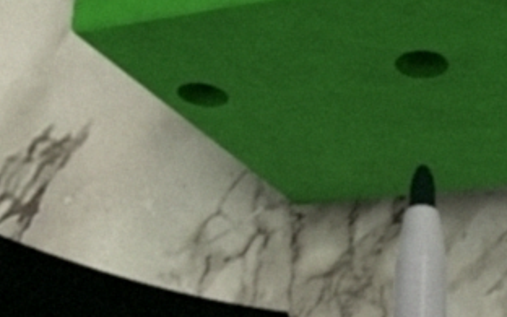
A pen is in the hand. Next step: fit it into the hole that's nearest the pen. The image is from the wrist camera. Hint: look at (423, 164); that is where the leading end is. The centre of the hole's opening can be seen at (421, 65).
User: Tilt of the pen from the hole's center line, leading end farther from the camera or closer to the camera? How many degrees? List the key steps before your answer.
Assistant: If it were straight, the pen would be seen about 67° from end-on
It's seen about 63° from end-on
Its back end leans 67 - 63 = 4° closer to the camera, so its leading end points farther from the camera
Answer: farther, 4°
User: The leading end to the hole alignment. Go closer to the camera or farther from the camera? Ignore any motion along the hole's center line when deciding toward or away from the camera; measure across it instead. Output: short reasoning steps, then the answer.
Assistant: Leading end at (423, 164), hole at (421, 65)
Gap along the axis ≈ 20.8 mm
Pushed straight in, it lands at (423, 53)
Its miss has a component of 11.9 px closer to the camera
Scale that way ≈ 2.98 px/mm
Offset = 11.9 / 2.98 = 4.0 mm
Answer: farther
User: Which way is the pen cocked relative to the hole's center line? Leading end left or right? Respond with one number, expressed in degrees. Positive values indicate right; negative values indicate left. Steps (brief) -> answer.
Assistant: Leading end at (423, 164)
20 mm back along its center line: (420, 275)
If it were straight, that would be at (422, 277)
The difference has a component of 1.7 px left
At about 6.09 px/mm, that's 1.7 / 6.09 = 0.3 mm
Its back end leans asin(0.3 / 20) = 1° that way, so its leading end points right
Answer: 1
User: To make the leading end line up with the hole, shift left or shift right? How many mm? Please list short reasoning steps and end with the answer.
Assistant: Leading end at (423, 164), hole at (421, 65)
Gap along the axis ≈ 20.8 mm
Pushed straight in, it lands at (423, 53)
Its miss has a component of 2.0 px right
Scale that way ≈ 5.61 px/mm
Offset = 2.0 / 5.61 = 0.4 mm
Answer: left, 0.4 mm
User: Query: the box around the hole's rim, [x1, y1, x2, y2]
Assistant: [394, 50, 448, 78]
